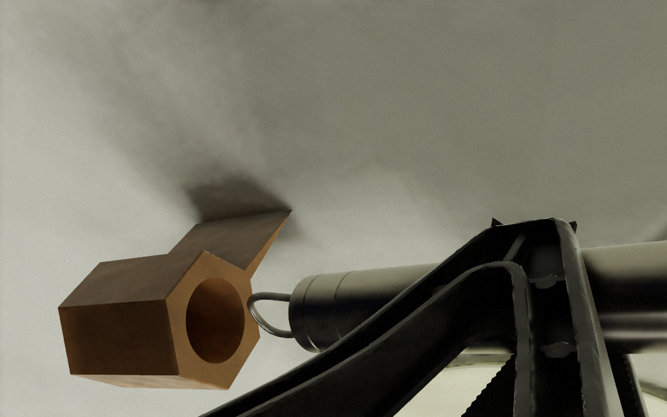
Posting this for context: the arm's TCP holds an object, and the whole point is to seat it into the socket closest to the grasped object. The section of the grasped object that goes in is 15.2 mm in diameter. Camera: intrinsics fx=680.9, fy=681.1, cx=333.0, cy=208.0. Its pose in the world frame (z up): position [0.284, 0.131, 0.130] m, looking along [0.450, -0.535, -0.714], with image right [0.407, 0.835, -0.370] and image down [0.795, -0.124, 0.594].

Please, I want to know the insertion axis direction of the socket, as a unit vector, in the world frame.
[0.00, -1.00, 0.00]
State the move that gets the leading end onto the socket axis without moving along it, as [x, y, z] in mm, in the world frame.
[4.3, 0.0, -4.2]
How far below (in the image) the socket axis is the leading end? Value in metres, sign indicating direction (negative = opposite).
-0.0004
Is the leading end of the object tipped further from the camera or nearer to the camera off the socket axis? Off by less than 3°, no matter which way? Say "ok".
Further
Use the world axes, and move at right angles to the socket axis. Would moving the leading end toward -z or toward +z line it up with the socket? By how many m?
-z, 0.0042 m
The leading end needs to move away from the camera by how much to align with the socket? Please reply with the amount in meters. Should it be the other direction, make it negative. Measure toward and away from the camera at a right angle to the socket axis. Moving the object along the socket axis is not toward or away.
0.0060
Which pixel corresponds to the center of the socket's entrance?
(216, 320)
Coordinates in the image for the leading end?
(253, 316)
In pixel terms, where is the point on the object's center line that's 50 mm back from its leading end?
(462, 305)
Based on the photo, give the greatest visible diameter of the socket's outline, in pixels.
86 px
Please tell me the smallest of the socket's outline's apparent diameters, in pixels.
59 px
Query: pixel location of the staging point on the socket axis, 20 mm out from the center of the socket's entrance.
(285, 316)
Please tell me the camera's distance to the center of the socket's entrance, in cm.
16.2 cm
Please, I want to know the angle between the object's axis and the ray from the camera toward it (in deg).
43°
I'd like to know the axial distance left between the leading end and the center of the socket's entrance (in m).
0.0161 m
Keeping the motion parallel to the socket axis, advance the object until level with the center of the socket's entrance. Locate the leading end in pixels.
(198, 319)
